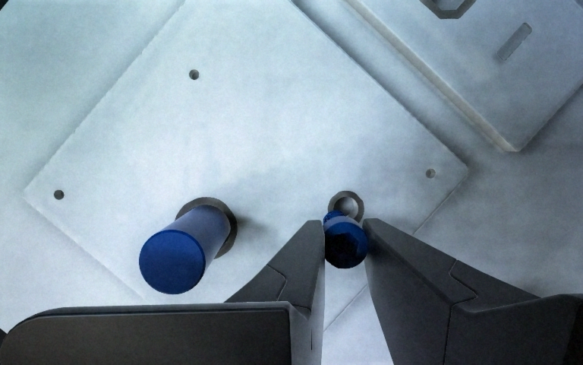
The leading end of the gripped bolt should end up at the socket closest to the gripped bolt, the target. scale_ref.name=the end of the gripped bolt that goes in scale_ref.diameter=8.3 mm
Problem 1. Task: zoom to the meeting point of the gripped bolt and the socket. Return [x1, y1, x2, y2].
[280, 170, 380, 270]
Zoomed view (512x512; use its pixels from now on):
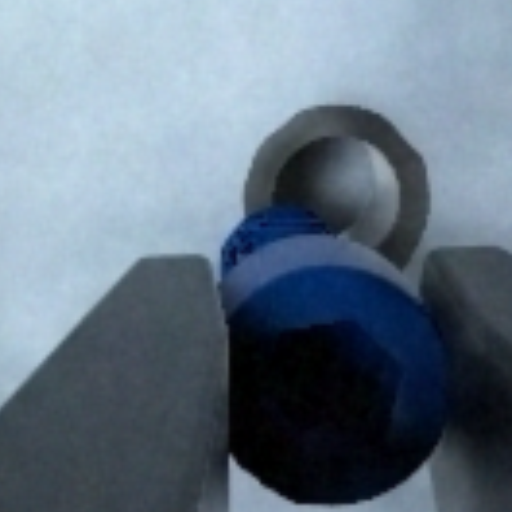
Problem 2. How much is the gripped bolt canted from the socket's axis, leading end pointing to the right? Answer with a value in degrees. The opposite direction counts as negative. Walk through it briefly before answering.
Leading end at (281, 265)
20 mm back along its center line: (314, 345)
If it were straight, that would be at (331, 332)
The difference has a component of 16.9 px to the left
At about 17.77 px/mm, that's 16.9 / 17.77 = 1.0 mm
Its tail end leans asin(1.0 / 20) = 3° that way, so its leading end points to the right
Answer: 3
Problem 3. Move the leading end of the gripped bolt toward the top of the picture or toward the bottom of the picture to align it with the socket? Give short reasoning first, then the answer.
Leading end at (281, 265), socket at (337, 200)
Gap along the axis ≈ 3.9 mm
Pushed straight in, it lands at (273, 255)
Its miss has a component of 54.4 px toward the bottom of the picture
Scale that way ≈ 14.65 px/mm
Offset = 54.4 / 14.65 = 3.7 mm
Answer: up
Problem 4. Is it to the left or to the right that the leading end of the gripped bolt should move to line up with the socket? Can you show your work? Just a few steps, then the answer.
Leading end at (281, 265), socket at (337, 200)
Gap along the axis ≈ 3.9 mm
Pushed straight in, it lands at (273, 255)
Its miss has a component of 63.2 px to the left
Scale that way ≈ 14.63 px/mm
Offset = 63.2 / 14.63 = 4.3 mm
Answer: right
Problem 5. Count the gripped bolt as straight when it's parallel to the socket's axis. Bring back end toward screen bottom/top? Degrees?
Toward screen top, 2°
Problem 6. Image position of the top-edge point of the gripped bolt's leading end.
(282, 203)
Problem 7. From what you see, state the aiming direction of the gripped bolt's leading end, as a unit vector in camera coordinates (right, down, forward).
[0.02, -0.12, 0.99]
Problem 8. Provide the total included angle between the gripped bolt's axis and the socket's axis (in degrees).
3°
